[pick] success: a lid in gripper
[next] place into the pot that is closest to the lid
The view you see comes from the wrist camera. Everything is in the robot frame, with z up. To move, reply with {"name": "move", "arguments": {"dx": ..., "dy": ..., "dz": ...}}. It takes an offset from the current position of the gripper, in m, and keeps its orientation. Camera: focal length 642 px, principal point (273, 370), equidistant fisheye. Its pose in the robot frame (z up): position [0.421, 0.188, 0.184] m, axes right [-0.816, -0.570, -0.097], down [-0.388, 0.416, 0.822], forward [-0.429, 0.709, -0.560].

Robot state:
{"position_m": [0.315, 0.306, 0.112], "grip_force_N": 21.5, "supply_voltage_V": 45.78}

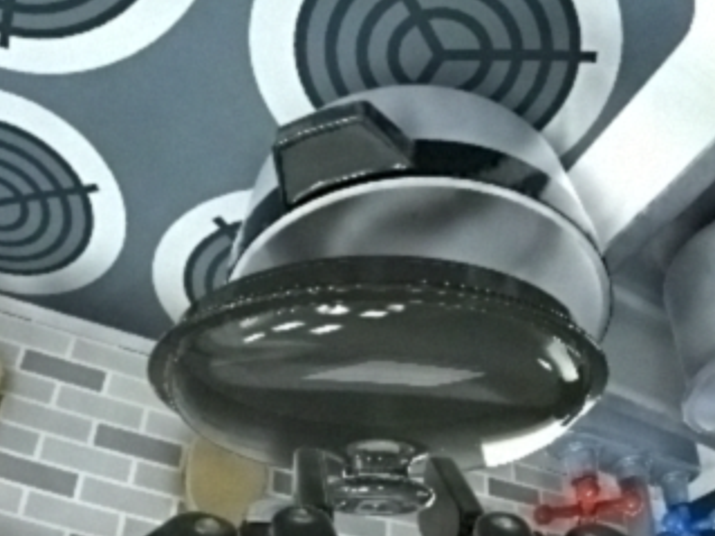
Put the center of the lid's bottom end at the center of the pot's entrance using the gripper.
{"name": "move", "arguments": {"dx": -0.020, "dy": 0.003, "dz": -0.023}}
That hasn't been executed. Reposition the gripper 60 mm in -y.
{"name": "move", "arguments": {"dx": 0.000, "dy": -0.060, "dz": 0.000}}
